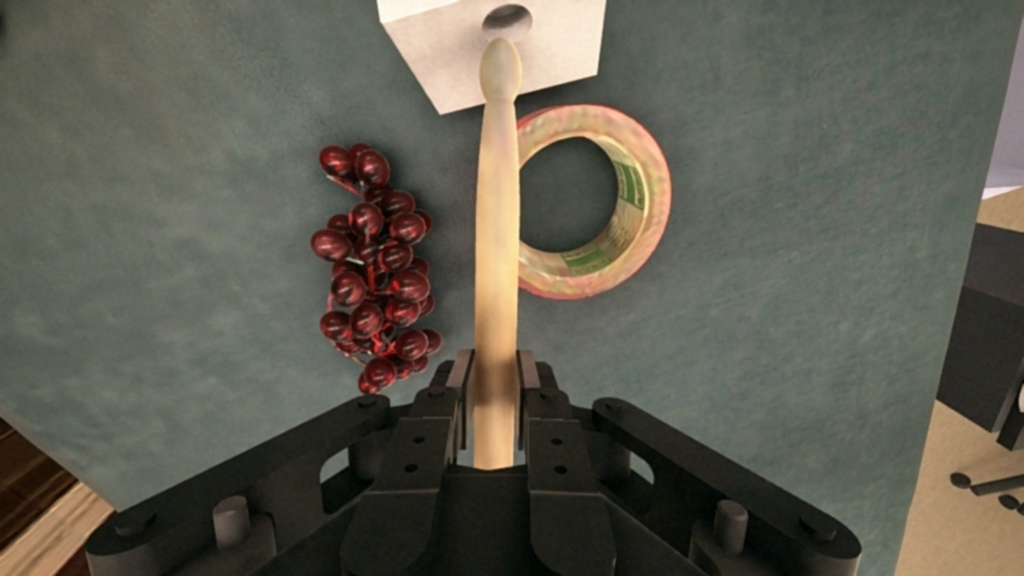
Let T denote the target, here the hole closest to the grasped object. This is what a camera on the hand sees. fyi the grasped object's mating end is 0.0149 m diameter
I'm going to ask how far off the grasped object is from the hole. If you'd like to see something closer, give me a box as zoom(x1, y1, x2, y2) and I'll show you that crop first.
zoom(340, 0, 620, 280)
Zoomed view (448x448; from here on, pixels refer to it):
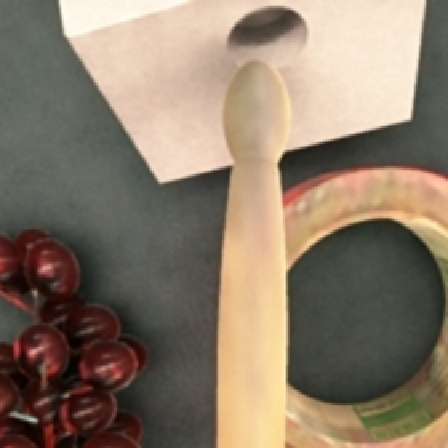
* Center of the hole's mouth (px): (267, 41)
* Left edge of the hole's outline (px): (227, 51)
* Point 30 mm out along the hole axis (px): (291, 169)
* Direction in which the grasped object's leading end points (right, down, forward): [0.02, -0.99, -0.17]
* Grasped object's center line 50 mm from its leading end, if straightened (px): (298, 280)
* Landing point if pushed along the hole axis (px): (253, 42)

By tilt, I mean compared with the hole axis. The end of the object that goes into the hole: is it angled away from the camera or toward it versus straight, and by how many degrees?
Toward the camera, 14°

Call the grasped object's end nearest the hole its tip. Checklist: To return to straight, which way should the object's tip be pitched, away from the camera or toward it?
The tip should be pitched 14° away from the camera.

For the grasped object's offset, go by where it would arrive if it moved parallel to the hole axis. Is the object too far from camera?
No

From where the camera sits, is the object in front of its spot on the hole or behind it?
in front

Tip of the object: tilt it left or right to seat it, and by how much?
Left by 13°

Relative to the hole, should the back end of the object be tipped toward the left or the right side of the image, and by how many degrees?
Toward the right side, 13 degrees

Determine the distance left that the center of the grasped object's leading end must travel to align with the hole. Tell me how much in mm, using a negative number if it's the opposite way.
-2.9

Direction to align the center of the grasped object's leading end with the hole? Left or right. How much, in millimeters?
Right, 2.9 mm
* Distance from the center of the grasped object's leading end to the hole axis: 3.0 mm
